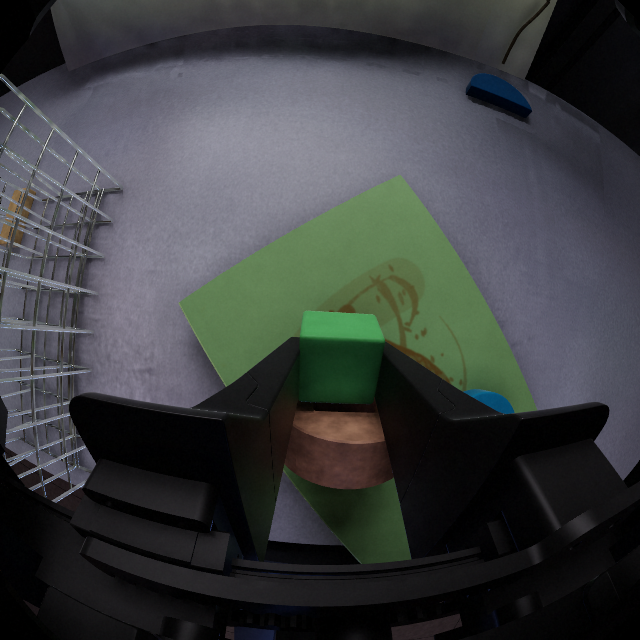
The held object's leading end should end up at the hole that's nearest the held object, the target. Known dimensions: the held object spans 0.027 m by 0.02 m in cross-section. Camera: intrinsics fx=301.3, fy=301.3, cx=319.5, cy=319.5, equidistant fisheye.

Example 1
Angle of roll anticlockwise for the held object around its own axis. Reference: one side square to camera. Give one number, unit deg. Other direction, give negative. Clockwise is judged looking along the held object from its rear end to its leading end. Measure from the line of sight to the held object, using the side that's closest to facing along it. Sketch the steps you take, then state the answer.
Across its leading end, its midline runs from (299, 385) to (369, 388)
Square to the camera, that would run from (299, 383) to (370, 390)
So it's rolled about 6° anticlockwise
=> +6
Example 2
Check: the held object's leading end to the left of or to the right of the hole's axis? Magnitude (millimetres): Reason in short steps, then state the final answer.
Leading end at (334, 387), hole at (348, 398)
Gap along the axis ≈ 6.2 mm
Pushed straight in, it lands at (333, 401)
Its miss has a component of 14.5 px to the left
Scale that way ≈ 2.55 px/mm
Offset = 14.5 / 2.55 = 5.7 mm
=> 5.7 mm left
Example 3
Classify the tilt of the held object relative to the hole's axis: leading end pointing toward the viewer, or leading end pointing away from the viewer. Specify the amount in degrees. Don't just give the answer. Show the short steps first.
Leading end at (334, 387)
20 mm back along its center line: (339, 341)
If it were straight, that would be at (339, 337)
The difference has a component of 3.2 px toward the viewer
At about 0.85 px/mm, that's 3.2 / 0.85 = 3.8 mm
Its rear end leans asin(3.8 / 20) = 11° that way, so its leading end points away from the viewer
=> 11 degrees away
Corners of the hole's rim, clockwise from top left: (313, 385), (377, 388), (387, 412), (313, 410)
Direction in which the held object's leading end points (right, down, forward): [-0.06, 0.91, 0.42]
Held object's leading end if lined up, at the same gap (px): (350, 384)
